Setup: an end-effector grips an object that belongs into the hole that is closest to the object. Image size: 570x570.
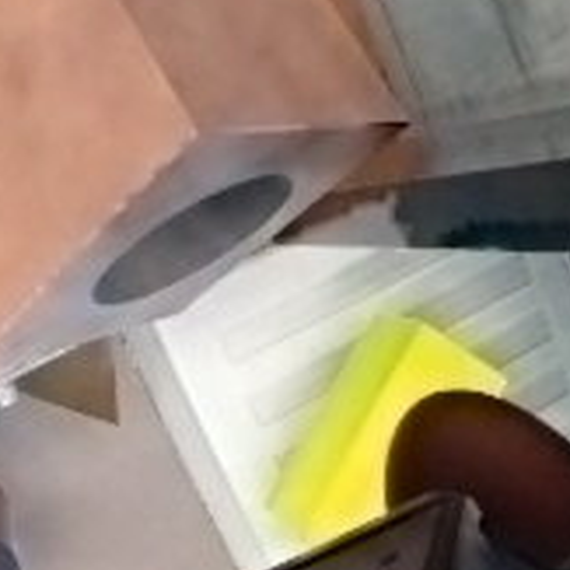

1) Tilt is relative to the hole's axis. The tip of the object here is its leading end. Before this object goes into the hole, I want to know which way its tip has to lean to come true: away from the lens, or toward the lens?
Toward the lens
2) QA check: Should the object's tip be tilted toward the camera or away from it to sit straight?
The tip should be tilted 3° toward the camera.
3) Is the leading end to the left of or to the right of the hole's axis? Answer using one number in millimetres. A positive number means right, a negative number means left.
+18.7
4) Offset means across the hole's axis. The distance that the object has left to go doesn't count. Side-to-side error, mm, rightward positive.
18.7 mm
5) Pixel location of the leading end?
[420, 398]
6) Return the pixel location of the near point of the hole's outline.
[170, 217]
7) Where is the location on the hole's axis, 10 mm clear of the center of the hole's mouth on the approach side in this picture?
[223, 290]
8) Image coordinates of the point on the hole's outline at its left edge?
[97, 304]
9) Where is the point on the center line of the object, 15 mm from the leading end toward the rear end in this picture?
[467, 474]
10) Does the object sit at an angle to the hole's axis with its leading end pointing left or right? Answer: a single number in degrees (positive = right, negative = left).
0
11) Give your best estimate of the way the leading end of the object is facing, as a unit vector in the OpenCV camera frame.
[-0.53, -0.84, 0.13]
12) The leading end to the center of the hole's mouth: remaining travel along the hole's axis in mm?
43.5 mm
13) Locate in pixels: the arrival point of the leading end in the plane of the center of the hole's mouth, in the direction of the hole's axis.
[285, 185]
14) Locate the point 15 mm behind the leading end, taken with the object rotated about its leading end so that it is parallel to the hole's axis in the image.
[467, 473]
